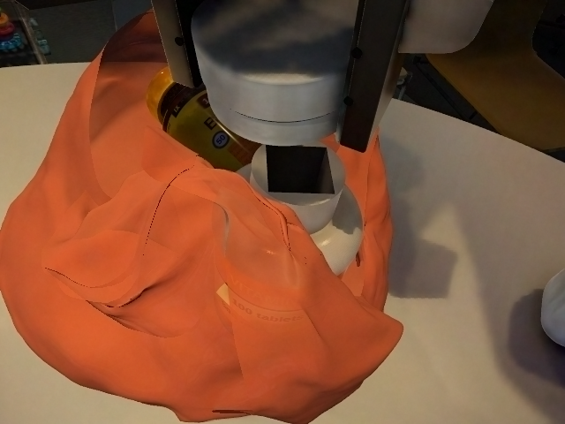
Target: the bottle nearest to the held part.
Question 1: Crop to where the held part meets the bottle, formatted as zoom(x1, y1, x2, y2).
zoom(140, 0, 450, 310)
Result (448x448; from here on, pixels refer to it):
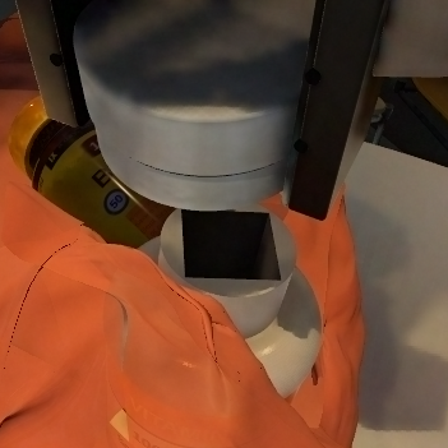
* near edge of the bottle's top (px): [220, 296]
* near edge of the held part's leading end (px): [191, 210]
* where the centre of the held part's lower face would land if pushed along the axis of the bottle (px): [188, 256]
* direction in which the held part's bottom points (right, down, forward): [0.01, 0.52, 0.86]
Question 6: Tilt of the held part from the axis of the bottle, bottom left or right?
right
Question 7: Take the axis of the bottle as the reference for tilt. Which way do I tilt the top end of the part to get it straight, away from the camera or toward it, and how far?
Away from the camera, 8 degrees
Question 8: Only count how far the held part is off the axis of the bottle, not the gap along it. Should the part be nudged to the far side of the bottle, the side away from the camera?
Yes
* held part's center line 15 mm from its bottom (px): [208, 48]
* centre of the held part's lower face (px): [208, 125]
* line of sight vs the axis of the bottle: 45°
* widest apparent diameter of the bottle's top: 138 px
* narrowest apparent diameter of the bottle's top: 99 px
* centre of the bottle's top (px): [229, 243]
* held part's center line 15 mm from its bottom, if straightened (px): [221, 42]
